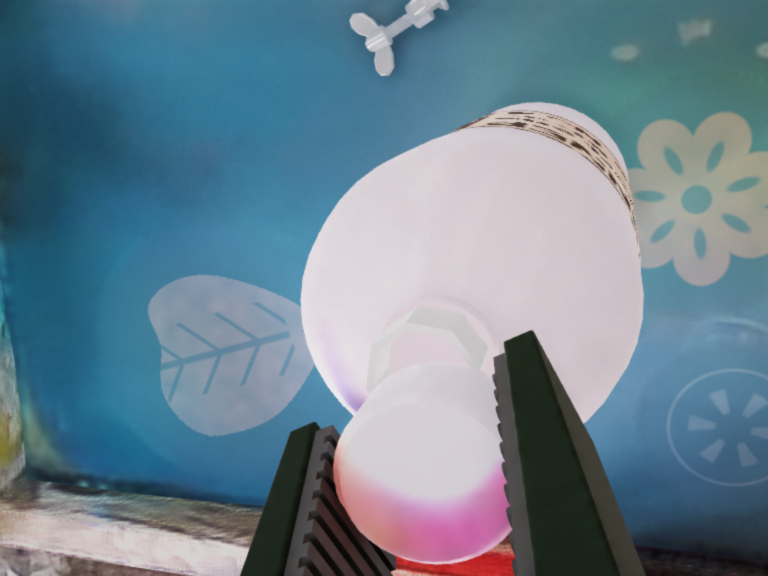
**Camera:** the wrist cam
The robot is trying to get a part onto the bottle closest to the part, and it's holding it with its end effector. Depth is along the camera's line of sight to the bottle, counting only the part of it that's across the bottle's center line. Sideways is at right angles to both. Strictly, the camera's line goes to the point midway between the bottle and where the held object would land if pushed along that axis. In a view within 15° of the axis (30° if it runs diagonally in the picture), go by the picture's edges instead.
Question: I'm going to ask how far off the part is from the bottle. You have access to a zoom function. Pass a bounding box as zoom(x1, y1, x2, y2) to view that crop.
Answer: zoom(270, 206, 640, 576)
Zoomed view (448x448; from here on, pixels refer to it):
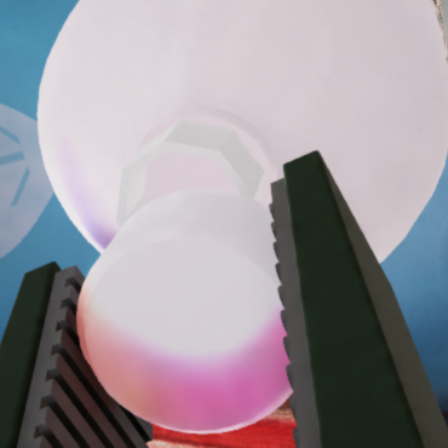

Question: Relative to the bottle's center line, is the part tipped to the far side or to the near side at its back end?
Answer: Near side

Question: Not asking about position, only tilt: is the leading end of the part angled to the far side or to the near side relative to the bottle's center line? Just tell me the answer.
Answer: Far side
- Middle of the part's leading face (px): (208, 285)
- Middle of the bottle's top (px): (183, 209)
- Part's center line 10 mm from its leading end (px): (196, 315)
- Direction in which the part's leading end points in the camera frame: [0.21, -0.18, 0.96]
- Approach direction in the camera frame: [0.25, -0.25, 0.94]
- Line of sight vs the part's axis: 22°
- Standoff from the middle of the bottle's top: 24.9 mm
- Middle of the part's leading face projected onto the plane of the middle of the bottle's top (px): (238, 216)
